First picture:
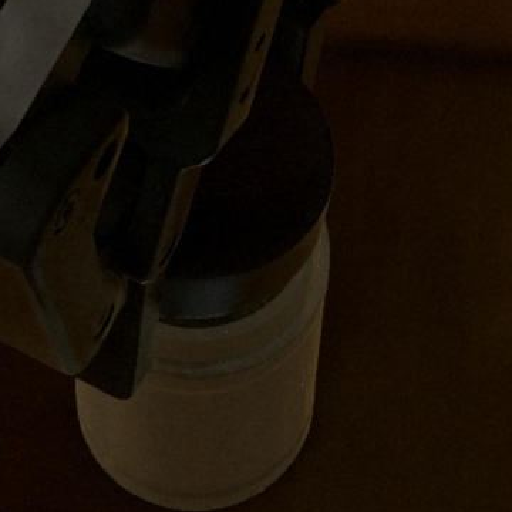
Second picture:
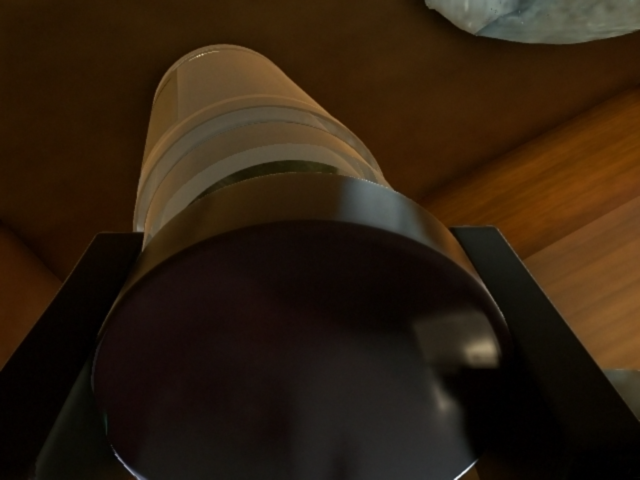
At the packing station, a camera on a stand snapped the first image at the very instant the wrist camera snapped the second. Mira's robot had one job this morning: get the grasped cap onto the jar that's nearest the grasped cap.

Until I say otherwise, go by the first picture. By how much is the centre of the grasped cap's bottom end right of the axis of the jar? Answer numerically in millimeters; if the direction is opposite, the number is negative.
-2.4
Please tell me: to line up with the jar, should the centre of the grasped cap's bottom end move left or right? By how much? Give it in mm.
Right, 2.4 mm
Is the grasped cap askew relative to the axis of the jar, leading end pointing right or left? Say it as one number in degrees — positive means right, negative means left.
-7
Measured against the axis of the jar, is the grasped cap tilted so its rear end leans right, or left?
Right
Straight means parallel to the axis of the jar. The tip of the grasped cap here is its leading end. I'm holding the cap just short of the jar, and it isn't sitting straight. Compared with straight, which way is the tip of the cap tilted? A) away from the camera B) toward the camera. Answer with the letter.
B
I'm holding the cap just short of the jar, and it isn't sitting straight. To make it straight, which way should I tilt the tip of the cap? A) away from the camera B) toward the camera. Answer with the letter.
A
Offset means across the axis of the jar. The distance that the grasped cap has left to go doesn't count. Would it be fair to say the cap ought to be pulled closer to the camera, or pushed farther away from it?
pulled
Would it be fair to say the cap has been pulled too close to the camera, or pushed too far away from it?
pushed
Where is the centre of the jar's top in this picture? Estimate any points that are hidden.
[195, 221]
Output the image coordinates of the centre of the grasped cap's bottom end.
[178, 191]
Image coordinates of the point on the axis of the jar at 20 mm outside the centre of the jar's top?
[194, 172]
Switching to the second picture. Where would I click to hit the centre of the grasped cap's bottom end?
[304, 335]
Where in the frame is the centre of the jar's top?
[286, 277]
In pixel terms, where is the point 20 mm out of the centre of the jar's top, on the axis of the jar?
[326, 380]
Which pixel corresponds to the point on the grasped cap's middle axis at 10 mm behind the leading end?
[306, 397]
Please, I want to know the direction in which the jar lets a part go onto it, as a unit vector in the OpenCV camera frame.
[-0.27, -0.48, 0.84]
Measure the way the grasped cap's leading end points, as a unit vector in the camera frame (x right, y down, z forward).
[-0.05, -0.48, 0.87]
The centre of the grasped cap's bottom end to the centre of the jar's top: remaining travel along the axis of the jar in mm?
9.6 mm
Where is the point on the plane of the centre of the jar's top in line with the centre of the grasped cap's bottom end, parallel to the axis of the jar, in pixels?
[288, 292]
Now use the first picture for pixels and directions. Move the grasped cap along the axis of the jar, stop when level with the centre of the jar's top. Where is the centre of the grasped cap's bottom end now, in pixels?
[179, 215]
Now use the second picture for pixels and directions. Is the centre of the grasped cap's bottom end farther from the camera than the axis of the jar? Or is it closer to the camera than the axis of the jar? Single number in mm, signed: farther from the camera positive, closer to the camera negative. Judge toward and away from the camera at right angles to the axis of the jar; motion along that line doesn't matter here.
2.7
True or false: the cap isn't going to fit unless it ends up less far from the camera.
True
